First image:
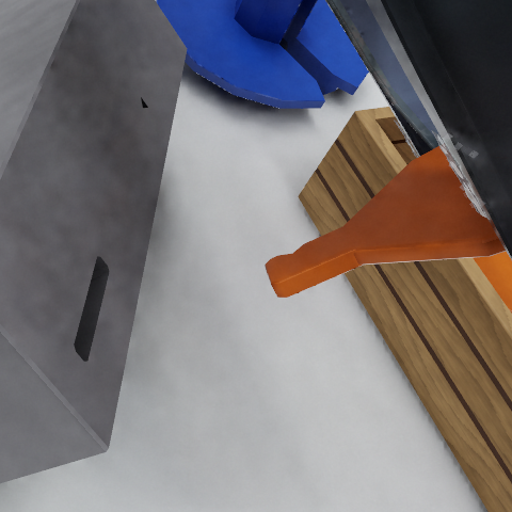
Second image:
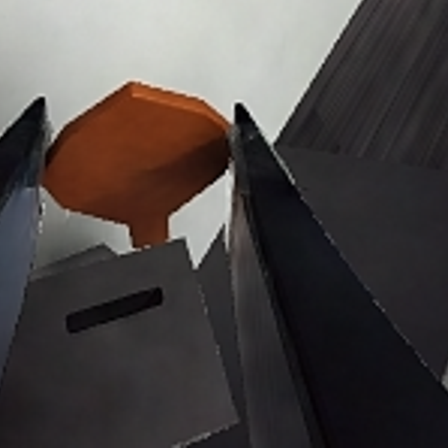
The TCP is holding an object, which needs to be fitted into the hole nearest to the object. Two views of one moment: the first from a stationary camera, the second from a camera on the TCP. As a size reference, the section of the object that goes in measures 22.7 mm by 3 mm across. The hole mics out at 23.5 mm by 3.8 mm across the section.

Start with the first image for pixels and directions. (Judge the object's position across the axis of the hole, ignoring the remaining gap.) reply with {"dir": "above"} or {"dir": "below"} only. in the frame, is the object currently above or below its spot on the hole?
{"dir": "below"}

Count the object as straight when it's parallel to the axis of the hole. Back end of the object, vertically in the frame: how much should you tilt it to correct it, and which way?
3°, down

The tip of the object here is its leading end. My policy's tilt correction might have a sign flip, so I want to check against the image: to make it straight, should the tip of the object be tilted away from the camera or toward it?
The tip should be tilted away from the camera.

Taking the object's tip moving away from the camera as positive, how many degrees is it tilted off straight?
-15°

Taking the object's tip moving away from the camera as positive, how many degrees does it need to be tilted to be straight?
15°
